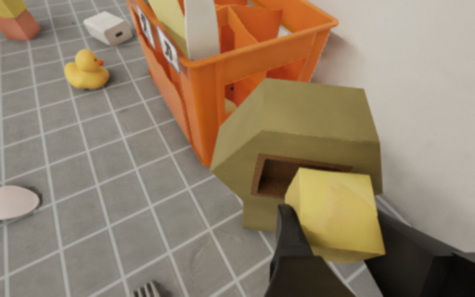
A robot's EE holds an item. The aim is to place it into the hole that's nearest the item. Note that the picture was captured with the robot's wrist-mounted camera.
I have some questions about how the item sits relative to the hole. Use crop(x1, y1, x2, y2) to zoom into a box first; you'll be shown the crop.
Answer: crop(185, 7, 475, 297)
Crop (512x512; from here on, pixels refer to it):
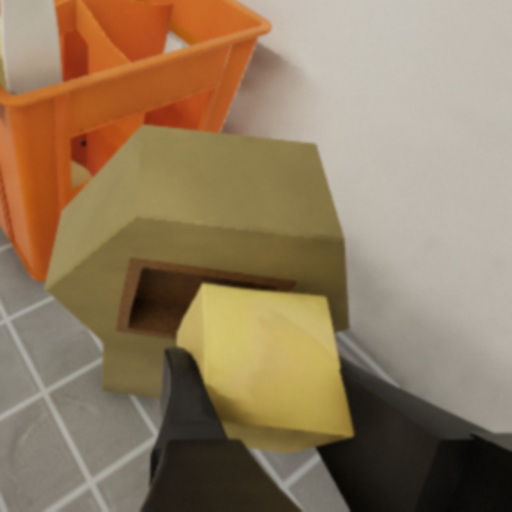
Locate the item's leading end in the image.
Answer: (243, 314)
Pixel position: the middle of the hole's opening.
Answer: (194, 309)
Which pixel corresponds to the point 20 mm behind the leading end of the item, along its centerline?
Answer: (250, 380)
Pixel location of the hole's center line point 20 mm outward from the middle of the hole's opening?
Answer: (196, 370)
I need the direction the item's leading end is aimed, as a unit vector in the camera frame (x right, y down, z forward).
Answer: [0.10, -0.84, 0.53]
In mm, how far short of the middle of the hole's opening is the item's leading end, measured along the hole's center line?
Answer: 2.4 mm
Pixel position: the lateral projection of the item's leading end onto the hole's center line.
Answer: (194, 316)
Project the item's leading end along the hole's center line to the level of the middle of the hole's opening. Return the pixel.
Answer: (242, 307)
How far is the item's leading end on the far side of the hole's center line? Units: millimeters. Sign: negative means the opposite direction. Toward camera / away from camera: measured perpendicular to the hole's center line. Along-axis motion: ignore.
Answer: -1.1
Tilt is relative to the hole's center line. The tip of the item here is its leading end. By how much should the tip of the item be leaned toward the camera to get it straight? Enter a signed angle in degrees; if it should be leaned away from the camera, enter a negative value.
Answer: -4°
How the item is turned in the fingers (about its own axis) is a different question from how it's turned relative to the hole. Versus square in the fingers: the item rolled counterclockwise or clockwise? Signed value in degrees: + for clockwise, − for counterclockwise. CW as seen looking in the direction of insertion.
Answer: 0
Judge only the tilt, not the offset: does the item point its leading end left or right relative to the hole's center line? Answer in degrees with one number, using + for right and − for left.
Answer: 0
